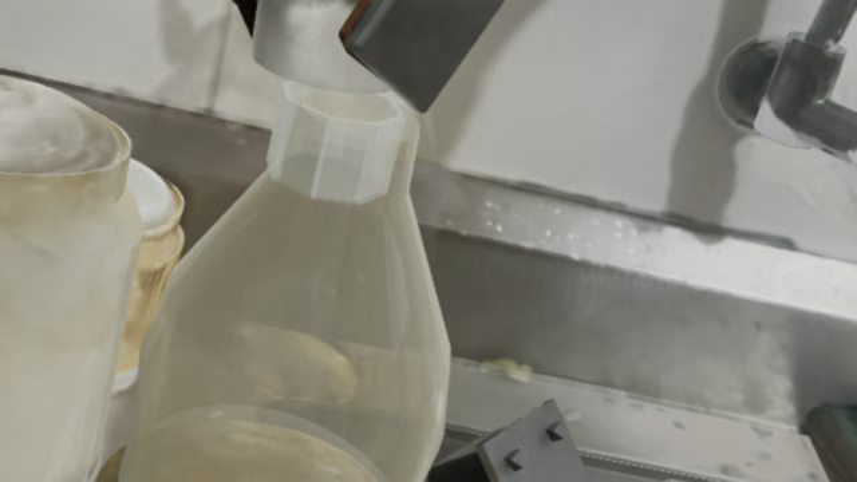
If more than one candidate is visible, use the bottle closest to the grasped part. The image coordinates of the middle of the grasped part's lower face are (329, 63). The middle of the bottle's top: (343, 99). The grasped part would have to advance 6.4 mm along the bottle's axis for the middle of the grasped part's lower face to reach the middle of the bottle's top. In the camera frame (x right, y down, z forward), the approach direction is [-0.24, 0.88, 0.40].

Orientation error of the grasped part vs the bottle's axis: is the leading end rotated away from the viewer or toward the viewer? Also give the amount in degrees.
Away, 1°
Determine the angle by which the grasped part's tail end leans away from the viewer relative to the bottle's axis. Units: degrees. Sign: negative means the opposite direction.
-1
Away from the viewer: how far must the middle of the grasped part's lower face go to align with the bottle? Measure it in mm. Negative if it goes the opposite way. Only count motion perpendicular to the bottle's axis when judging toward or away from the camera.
0
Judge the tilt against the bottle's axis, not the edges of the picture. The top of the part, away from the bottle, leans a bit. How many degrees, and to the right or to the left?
3° to the left
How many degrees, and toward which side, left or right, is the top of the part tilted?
3 degrees, left
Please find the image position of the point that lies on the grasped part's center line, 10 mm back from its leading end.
(338, 12)
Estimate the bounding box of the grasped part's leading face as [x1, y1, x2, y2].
[250, 35, 407, 93]
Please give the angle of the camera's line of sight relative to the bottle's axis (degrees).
72°
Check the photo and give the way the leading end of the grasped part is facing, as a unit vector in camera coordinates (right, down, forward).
[-0.20, 0.88, 0.43]
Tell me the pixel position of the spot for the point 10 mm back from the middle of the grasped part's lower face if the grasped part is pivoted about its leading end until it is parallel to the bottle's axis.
(341, 12)
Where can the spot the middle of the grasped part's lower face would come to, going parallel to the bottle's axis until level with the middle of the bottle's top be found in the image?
(322, 94)
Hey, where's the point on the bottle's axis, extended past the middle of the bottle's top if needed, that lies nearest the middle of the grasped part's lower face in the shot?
(351, 68)
